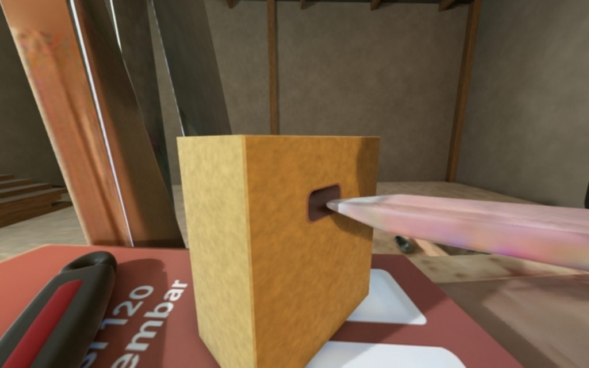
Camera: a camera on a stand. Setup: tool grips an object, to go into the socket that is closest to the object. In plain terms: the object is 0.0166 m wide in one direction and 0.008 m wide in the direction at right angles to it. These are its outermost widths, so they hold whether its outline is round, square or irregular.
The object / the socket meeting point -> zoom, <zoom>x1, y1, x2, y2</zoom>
<zoom>249, 28, 589, 368</zoom>
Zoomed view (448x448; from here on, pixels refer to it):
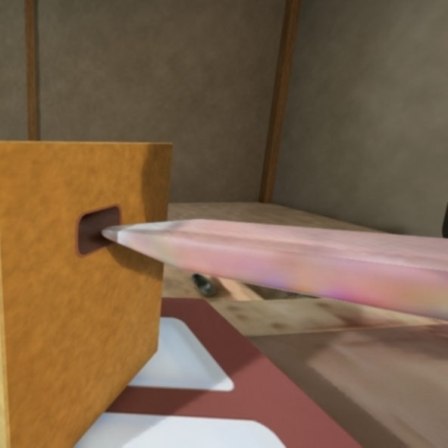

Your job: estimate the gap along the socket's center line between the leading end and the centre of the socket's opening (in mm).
3

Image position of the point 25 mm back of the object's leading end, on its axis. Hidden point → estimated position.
[207, 244]

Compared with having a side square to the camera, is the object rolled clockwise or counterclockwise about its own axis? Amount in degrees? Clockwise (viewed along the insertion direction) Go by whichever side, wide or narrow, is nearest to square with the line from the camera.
19 degrees counterclockwise

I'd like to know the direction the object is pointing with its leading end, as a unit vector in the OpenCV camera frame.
[-0.77, -0.06, 0.64]

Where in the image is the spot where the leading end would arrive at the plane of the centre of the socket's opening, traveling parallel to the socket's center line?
[95, 229]

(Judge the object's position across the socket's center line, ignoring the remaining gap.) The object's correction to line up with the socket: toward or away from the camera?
Away

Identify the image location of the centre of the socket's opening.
[100, 229]

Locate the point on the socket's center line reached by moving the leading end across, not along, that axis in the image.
[108, 231]

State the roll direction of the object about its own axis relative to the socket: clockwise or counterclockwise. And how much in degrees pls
2 degrees counterclockwise

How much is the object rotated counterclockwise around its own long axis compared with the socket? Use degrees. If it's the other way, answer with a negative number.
2

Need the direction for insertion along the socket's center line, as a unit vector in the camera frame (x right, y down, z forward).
[-0.72, -0.14, 0.68]

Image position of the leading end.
[104, 231]

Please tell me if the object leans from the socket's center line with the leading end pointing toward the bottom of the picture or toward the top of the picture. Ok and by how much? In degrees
5 degrees down

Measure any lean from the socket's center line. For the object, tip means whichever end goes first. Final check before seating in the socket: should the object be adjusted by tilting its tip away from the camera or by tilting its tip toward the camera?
It should be adjusted by tilting its tip 2° away from the camera.

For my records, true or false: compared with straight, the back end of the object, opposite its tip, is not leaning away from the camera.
False

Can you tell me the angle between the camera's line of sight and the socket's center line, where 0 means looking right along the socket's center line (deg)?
56

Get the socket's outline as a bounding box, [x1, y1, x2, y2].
[77, 206, 120, 254]
